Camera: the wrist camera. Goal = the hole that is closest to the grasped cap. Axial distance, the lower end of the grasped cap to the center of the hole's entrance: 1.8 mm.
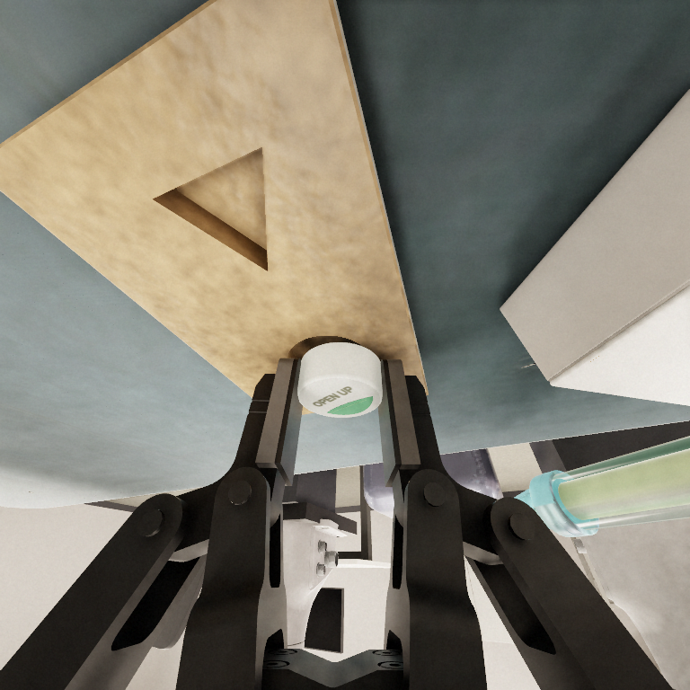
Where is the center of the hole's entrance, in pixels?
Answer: (329, 364)
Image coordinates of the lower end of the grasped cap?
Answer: (340, 367)
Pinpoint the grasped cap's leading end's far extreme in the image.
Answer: (339, 388)
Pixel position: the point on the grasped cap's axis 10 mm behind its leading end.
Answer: (340, 390)
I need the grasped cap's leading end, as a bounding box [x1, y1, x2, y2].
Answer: [300, 342, 381, 388]
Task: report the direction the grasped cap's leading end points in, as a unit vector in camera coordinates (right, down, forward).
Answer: [0.02, -0.77, 0.64]
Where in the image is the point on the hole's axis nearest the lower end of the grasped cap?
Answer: (329, 368)
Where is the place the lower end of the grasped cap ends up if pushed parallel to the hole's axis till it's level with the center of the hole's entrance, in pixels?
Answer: (341, 363)
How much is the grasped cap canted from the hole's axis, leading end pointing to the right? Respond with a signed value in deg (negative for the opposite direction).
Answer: 0
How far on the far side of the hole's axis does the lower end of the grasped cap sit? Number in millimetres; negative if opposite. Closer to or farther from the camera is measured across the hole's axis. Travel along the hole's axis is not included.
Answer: -0.7
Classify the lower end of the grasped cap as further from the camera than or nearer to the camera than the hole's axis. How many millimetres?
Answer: 0.7 mm nearer
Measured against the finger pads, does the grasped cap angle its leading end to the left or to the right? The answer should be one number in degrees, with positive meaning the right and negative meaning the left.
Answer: 1
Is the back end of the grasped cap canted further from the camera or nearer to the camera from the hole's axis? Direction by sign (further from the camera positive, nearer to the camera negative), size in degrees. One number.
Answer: 1
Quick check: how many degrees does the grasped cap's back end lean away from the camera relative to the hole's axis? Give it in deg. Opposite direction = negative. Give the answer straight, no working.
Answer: 1
